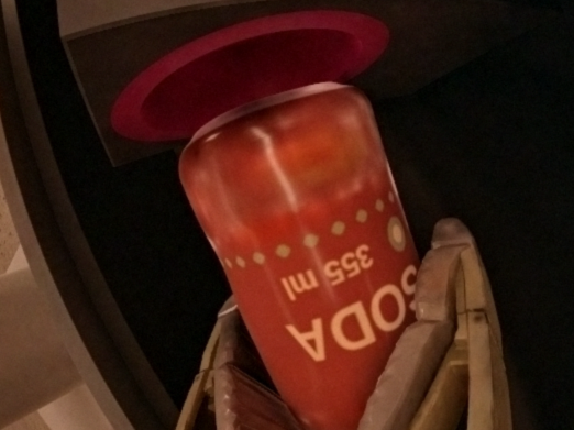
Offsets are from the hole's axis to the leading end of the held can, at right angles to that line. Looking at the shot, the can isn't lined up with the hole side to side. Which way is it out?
Right
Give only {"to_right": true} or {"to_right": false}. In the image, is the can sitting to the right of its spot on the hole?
{"to_right": true}
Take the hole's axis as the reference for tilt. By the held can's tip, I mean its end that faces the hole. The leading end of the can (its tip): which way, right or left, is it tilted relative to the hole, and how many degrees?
Left, 3°
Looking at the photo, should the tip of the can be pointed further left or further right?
It should be pointed further right.
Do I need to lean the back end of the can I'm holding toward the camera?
Yes.
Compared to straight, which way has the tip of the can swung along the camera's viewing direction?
Toward the camera
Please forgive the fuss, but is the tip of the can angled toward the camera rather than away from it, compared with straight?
Yes
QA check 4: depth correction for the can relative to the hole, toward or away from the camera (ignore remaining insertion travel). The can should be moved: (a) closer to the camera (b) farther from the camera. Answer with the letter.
a
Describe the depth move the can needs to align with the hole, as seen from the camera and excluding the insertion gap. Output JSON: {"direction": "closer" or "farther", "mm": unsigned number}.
{"direction": "closer", "mm": 16}
